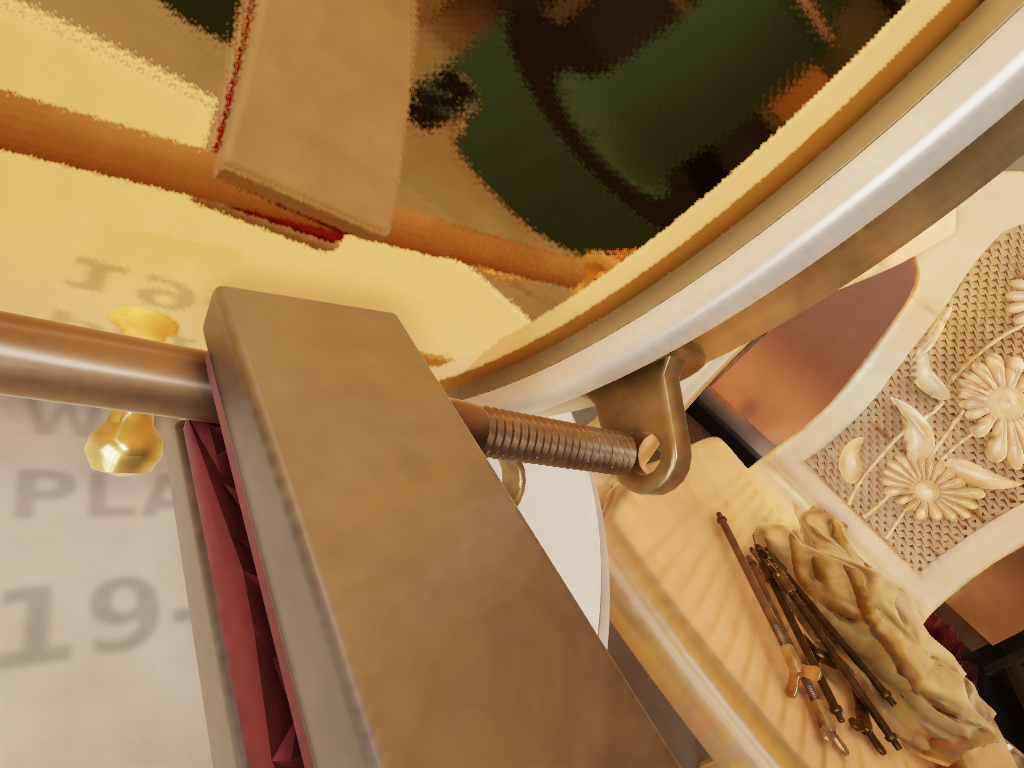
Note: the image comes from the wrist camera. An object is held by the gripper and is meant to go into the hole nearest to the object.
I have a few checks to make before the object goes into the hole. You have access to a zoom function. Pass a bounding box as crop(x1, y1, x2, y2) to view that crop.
crop(460, 370, 700, 610)
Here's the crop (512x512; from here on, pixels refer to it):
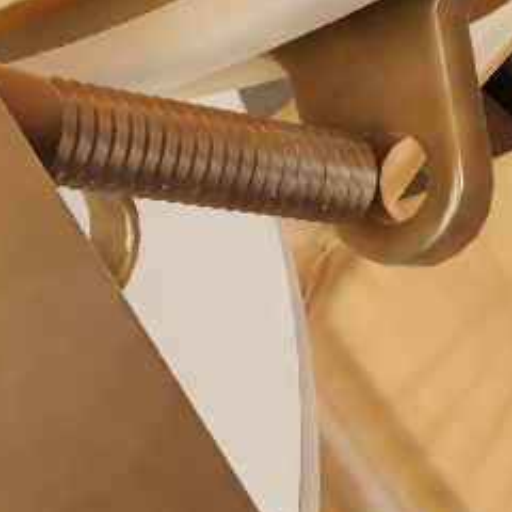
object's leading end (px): [349, 180]
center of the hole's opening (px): [384, 177]
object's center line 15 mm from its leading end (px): [179, 151]
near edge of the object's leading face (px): [384, 185]
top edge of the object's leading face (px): [356, 133]
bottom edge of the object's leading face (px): [343, 226]
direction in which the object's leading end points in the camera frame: [0.81, 0.18, 0.55]
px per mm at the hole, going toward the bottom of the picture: 14.3

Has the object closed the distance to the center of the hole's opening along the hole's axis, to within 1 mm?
no
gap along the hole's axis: 3.4 mm
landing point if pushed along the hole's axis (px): [379, 184]

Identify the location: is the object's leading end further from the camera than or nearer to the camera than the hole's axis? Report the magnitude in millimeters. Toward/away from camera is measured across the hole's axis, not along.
0.3 mm further

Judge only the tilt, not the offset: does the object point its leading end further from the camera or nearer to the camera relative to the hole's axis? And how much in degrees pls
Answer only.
7° nearer

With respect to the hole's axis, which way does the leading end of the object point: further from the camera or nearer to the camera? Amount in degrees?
7° nearer
